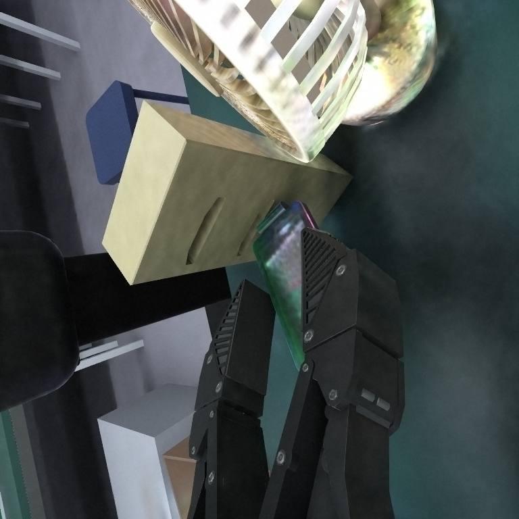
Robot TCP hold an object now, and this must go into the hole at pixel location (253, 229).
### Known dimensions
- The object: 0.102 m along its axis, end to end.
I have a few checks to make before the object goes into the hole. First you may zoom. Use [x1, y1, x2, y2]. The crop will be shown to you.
[180, 60, 420, 300]
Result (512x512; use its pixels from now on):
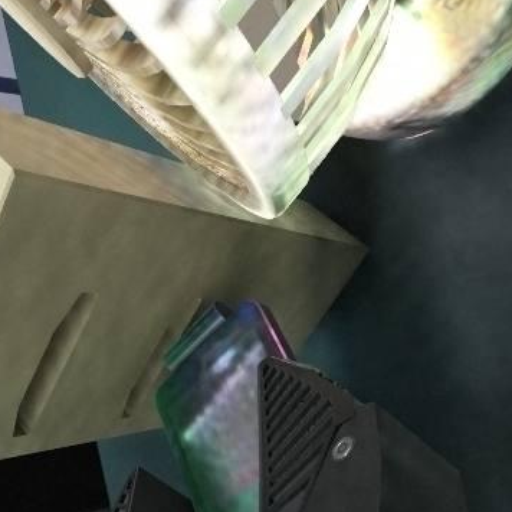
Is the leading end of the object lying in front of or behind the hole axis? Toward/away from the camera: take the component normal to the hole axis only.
In front
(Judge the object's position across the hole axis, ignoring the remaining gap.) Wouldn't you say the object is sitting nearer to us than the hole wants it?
Yes
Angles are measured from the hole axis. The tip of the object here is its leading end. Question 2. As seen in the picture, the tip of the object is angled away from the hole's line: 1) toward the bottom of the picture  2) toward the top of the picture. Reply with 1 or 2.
2
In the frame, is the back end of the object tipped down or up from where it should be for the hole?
down
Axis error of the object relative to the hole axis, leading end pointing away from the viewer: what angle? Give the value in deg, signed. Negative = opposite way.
12
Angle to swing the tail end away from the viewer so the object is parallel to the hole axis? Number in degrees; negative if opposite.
12
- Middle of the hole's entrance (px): [157, 361]
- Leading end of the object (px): [194, 329]
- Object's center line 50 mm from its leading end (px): [250, 457]
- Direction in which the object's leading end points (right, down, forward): [-0.30, -0.80, 0.52]
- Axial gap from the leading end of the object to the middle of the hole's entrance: 6.0 mm
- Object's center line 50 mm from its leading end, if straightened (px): [305, 432]
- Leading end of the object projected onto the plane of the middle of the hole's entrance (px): [182, 317]
